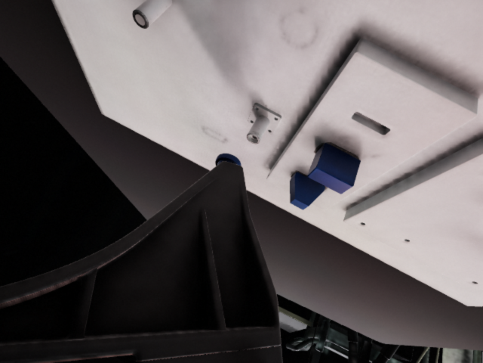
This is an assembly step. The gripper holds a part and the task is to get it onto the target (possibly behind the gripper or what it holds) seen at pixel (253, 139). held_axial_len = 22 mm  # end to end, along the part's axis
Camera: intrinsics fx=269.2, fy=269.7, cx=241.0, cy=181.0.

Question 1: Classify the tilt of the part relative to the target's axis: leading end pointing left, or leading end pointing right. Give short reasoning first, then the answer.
Leading end at (229, 161)
10 mm back along its center line: (223, 175)
If it were straight, that would be at (220, 176)
The difference has a component of 2.2 px right
At about 1.87 px/mm, that's 2.2 / 1.87 = 1.2 mm
Its rear end leans asin(1.2 / 10) = 7° that way, so its leading end points left
=> left
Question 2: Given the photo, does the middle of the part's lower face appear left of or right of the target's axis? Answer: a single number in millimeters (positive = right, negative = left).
-5.4
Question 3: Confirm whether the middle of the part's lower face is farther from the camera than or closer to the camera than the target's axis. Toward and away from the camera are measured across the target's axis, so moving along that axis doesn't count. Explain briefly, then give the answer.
Leading end at (229, 161), target at (253, 139)
Gap along the axis ≈ 16.7 mm
Pushed straight on, it lands at (241, 139)
Its miss has a component of 6.1 px farther from the camera
Scale that way ≈ 1.0 px/mm
Offset = 6.1 / 1.0 = 6.1 mm
=> farther
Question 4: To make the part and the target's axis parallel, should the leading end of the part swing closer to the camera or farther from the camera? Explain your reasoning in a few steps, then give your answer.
Leading end at (229, 161)
10 mm back along its center line: (223, 175)
If it were straight, that would be at (220, 176)
The difference has a component of 1.4 px closer to the camera
At about 0.8 px/mm, that's 1.4 / 0.8 = 1.7 mm
Its rear end leans asin(1.7 / 10) = 10° that way, so its leading end points farther from the camera
=> closer
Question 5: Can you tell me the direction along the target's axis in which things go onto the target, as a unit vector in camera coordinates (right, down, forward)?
[0.42, -0.79, 0.44]
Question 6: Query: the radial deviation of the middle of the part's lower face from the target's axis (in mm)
8.2 mm
